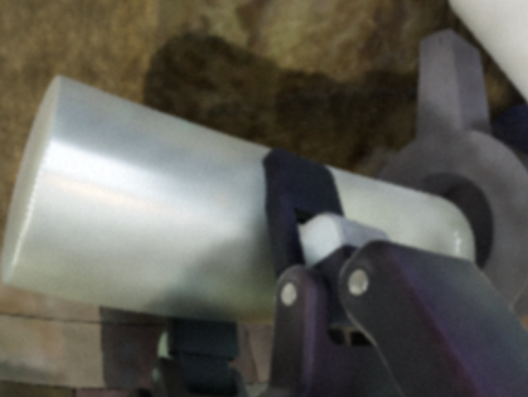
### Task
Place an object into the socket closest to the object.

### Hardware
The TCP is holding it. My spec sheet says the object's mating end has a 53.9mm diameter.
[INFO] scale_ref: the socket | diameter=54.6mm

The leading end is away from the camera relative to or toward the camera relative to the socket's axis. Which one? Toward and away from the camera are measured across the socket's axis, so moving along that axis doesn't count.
away
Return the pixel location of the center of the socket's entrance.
[436, 234]
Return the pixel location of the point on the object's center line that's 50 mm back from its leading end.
[334, 248]
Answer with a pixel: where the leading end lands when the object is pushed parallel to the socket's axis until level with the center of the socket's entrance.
[425, 258]
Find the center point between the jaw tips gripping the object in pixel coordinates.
[240, 208]
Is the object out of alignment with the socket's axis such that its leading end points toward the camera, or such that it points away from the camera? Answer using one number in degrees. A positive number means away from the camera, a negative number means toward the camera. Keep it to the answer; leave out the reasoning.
-1
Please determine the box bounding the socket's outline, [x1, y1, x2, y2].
[386, 172, 493, 298]
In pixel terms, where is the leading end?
[420, 257]
